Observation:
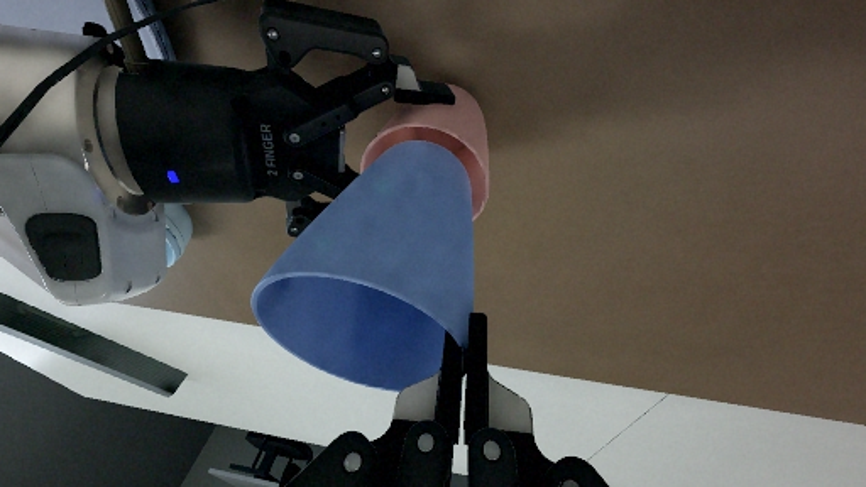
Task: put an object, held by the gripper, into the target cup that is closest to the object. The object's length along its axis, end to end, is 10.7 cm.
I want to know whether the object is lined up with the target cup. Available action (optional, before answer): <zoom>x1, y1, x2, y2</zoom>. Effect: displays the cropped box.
<zoom>240, 40, 630, 430</zoom>
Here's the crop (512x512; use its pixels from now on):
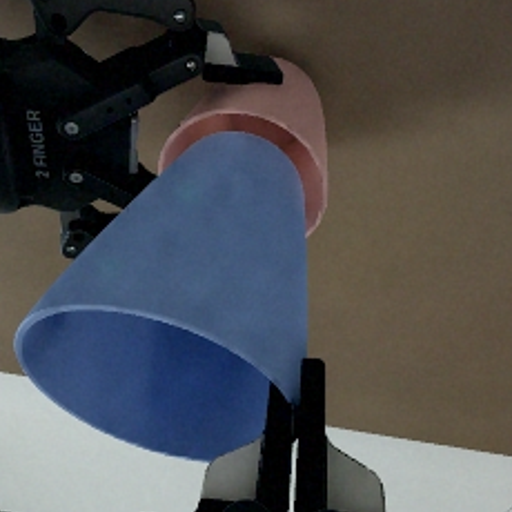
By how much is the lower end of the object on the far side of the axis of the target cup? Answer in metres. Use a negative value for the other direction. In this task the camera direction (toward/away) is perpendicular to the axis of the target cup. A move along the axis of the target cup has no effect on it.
-0.0046
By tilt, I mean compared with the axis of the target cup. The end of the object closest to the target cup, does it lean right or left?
It leans right.
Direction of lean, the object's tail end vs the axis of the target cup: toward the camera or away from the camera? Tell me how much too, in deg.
away, 2 deg
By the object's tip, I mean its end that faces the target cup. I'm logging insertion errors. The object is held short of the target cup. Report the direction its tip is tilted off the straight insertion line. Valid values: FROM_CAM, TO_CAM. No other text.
TO_CAM
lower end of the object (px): (241, 186)
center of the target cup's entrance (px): (241, 192)
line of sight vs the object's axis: 37 deg
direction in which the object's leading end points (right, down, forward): [0.21, -0.70, 0.69]
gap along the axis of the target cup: 0.0021 m
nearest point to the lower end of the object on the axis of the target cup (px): (240, 194)
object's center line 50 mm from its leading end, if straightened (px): (215, 261)
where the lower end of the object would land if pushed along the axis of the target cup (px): (242, 183)
